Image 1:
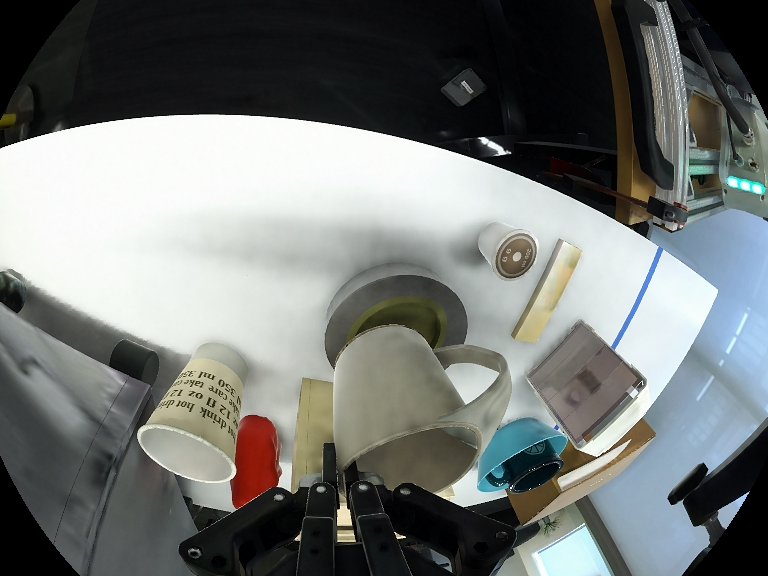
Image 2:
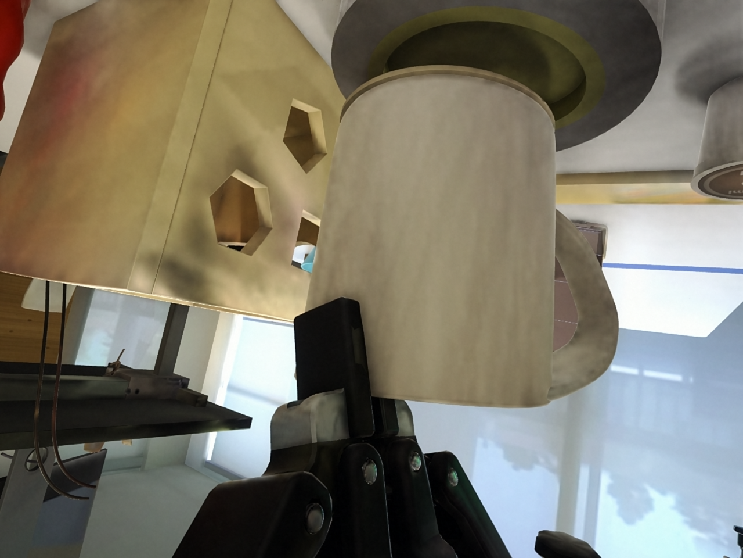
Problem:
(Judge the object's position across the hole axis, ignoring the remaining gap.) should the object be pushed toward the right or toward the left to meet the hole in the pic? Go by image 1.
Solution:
toward the right
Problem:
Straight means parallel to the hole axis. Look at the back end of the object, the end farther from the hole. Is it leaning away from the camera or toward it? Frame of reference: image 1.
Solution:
Toward it
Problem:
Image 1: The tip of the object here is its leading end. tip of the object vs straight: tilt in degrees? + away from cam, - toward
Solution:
+4°
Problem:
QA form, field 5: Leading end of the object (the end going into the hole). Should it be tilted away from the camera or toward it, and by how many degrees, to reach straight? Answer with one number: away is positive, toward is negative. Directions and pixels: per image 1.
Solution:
-4°
